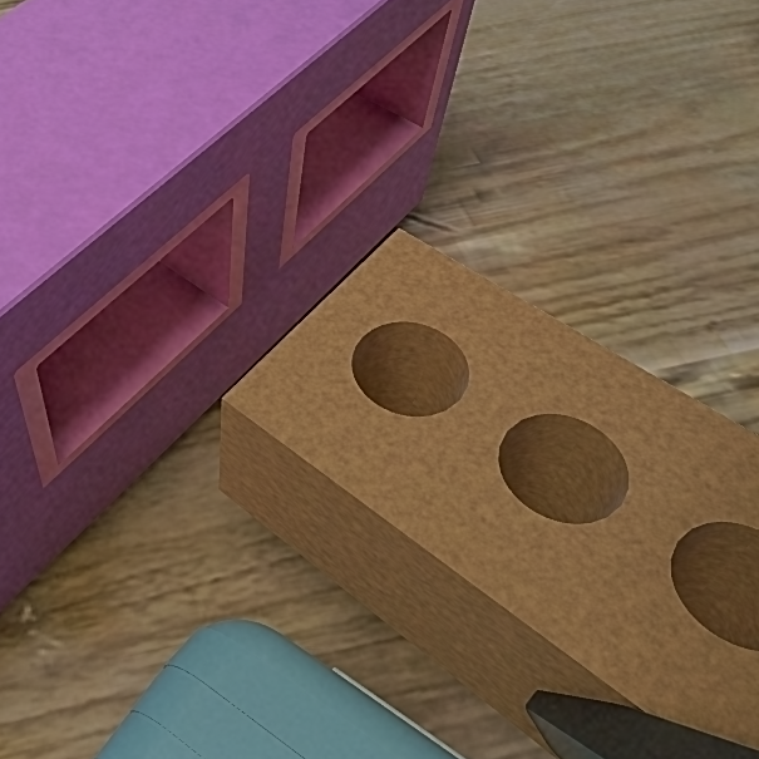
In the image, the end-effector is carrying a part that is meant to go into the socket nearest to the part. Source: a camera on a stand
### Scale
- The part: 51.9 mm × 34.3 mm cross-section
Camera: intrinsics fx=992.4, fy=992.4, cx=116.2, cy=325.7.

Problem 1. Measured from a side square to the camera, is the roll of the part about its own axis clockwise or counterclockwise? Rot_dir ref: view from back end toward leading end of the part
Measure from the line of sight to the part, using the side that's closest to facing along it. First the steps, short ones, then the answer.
Across its leading end, its midline runs from [220, 446] to [385, 282]
Square to the camera, that would run from [231, 467] to [384, 249]
So it's rolled about 31° clockwise
Final answer: Clockwise
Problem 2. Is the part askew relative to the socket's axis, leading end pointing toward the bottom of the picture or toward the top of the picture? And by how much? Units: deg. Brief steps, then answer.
Leading end at [307, 360]
50 mm back along its center line: [539, 518]
If it were straight, that would be at [540, 517]
The difference has a component of 1.7 px toward the bottom of the picture
At about 5.82 px/mm, that's 1.7 / 5.82 = 0.3 mm
Its back end leans asin(0.3 / 50) = 0° that way
Final answer: 0°
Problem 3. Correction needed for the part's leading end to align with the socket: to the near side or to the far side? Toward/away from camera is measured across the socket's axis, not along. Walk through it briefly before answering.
Leading end at [307, 360], socket at [144, 333]
Gap along the axis ≈ 26.3 mm
Pushed straight in, it lands at [204, 290]
Its miss has a component of 24.9 px to the far side
Scale that way ≈ 2.04 px/mm
Offset = 24.9 / 2.04 = 12.2 mm
Final answer: Near side
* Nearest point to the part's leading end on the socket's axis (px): [248, 409]
